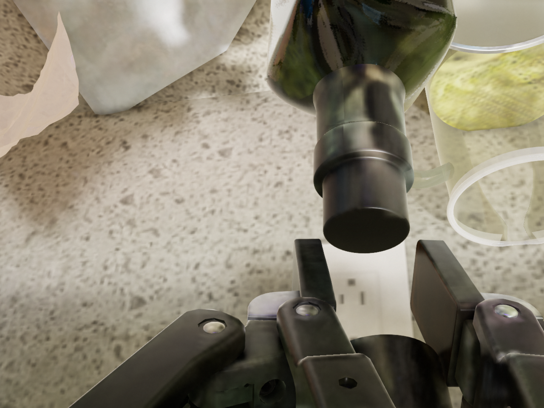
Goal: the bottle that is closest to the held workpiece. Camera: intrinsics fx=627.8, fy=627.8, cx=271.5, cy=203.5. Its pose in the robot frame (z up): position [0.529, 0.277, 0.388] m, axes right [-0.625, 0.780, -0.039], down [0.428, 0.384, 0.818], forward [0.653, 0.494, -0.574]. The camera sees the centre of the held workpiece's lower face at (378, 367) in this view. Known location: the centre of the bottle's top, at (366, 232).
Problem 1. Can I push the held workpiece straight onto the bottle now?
Not yet. Swing the held workpiece's back end 4° left and 11° farther from the camera, pivoting on its leading end. Move the held workpiece 1 mm left and 4 mm farther from the camera. Then push it straight on.
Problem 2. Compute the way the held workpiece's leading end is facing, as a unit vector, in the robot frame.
[0.18, 0.08, -0.98]
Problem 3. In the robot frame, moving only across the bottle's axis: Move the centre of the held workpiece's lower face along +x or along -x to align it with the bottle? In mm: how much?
3 mm +x
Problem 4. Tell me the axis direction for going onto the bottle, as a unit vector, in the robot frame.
[0.00, 0.00, -1.00]
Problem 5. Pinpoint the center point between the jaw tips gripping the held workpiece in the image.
(365, 270)
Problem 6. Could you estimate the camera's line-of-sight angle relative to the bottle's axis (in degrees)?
58
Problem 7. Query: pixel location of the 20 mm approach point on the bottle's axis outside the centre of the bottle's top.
(369, 295)
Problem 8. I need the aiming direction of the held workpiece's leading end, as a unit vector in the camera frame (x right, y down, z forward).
[-0.01, -0.69, 0.72]
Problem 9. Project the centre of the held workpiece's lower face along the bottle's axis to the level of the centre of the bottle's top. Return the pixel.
(369, 225)
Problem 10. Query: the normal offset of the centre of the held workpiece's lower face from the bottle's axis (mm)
4
